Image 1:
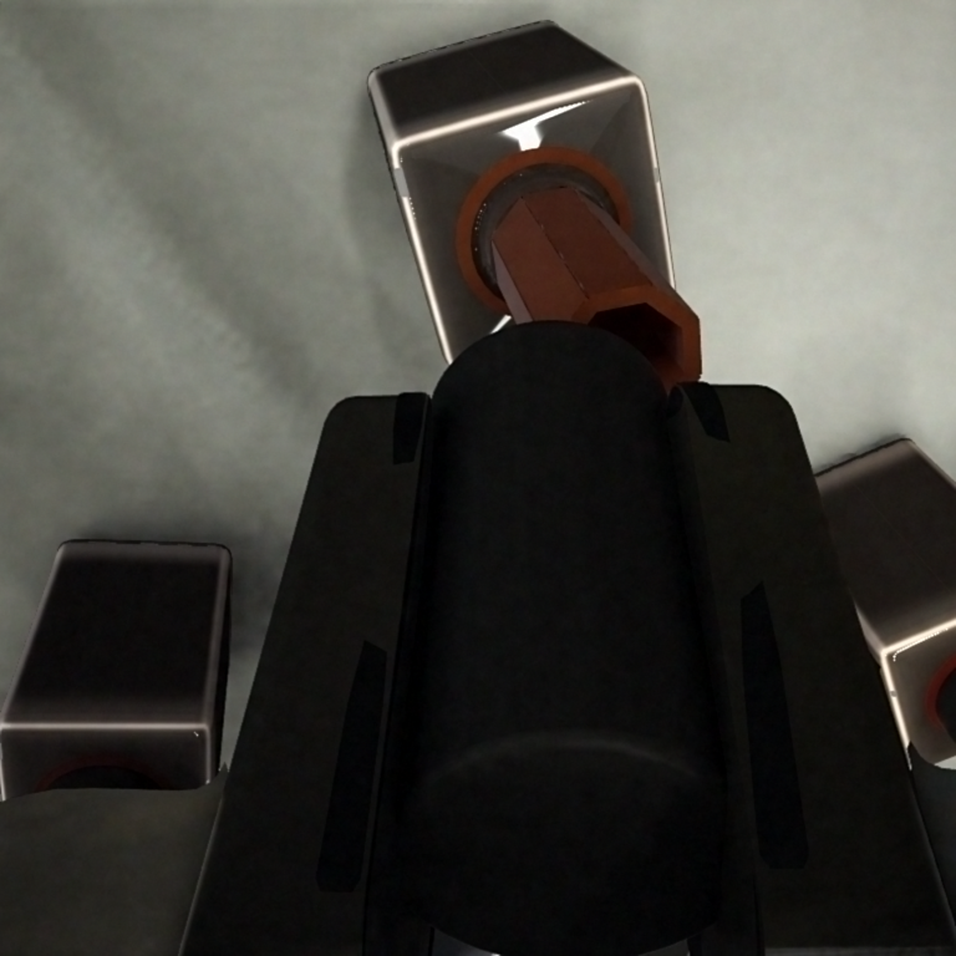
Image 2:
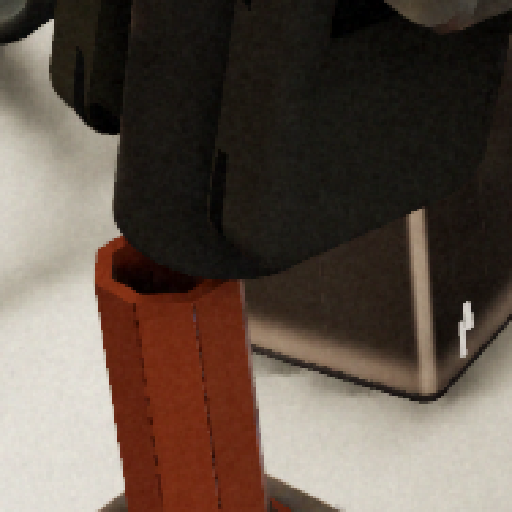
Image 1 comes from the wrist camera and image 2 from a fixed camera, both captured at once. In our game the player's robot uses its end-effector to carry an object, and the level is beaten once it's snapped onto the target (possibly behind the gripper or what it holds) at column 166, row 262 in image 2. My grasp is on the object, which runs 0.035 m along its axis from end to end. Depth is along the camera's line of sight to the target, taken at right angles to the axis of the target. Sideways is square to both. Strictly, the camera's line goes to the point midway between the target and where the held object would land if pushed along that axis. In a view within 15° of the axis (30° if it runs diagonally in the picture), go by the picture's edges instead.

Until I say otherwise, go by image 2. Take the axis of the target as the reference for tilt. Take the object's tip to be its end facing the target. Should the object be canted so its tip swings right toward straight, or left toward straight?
Right
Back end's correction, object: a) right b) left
b
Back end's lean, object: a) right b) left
a
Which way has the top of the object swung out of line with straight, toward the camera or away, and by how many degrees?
Toward the camera, 5°
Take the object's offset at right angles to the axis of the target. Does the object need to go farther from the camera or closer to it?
Farther from the camera, by 6.2 mm.
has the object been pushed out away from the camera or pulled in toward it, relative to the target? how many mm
pulled in toward the camera, 6.2 mm
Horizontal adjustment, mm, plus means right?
-4.6 mm
